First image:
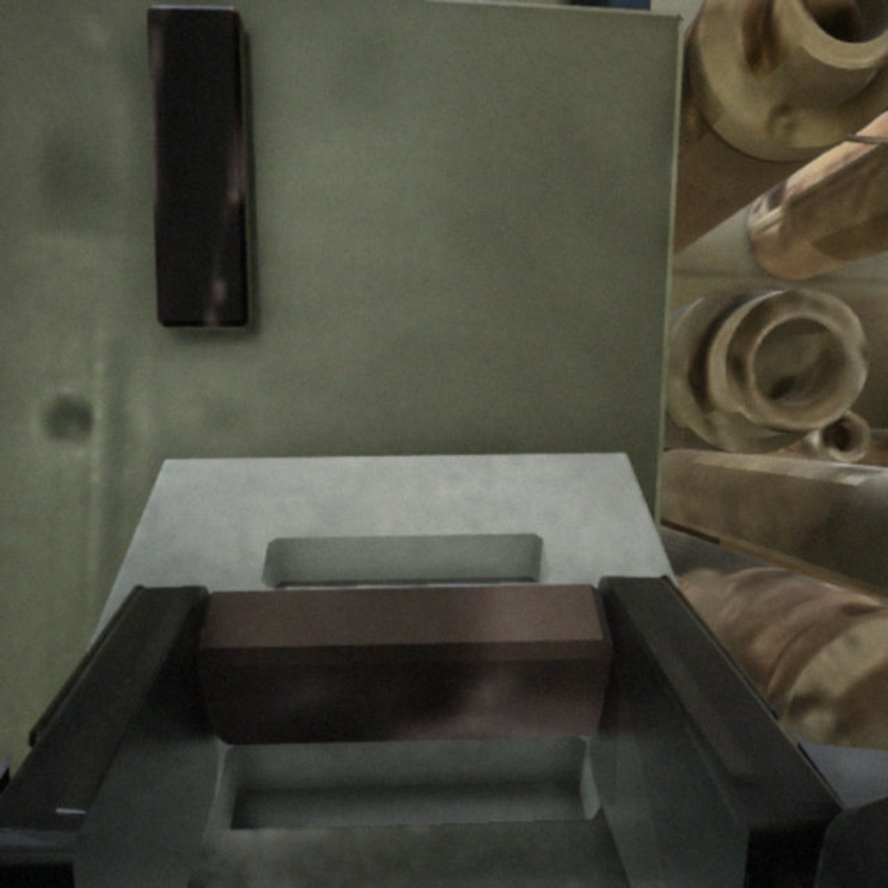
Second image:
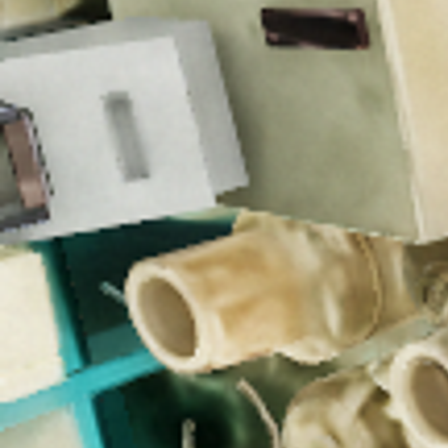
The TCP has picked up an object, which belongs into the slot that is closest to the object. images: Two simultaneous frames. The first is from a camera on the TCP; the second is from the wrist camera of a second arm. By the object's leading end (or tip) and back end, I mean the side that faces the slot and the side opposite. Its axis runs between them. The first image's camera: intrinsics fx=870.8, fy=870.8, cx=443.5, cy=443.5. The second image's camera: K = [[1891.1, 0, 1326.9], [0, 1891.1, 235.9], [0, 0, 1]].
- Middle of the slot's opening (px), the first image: (408, 779)
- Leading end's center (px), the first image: (410, 708)
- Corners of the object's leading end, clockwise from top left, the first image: (228, 677), (590, 668), (605, 742), (213, 752)
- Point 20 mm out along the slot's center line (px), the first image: (405, 646)
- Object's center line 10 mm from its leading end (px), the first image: (409, 645)
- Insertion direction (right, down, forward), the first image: [-0.01, 0.84, 0.54]
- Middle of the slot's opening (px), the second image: (27, 153)
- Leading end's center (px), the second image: (28, 158)
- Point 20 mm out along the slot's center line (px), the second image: (26, 162)
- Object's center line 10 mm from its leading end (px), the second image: (25, 163)
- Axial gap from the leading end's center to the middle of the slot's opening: 10.7 mm
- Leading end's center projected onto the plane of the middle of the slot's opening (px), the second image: (28, 154)
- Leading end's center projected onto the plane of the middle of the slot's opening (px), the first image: (411, 775)

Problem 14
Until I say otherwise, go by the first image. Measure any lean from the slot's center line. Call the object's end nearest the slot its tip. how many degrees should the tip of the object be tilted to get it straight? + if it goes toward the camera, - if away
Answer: +5°

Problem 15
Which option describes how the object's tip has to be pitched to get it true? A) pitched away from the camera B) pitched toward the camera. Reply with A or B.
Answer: B

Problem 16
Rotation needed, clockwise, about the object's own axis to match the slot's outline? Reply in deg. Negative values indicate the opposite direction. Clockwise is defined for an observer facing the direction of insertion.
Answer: 0

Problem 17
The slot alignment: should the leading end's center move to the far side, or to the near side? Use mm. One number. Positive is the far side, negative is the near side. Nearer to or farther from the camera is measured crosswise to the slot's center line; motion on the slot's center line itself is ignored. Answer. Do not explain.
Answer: -0.4

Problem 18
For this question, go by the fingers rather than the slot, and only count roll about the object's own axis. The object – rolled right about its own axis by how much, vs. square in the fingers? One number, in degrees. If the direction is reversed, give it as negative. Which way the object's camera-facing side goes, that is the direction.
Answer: 0
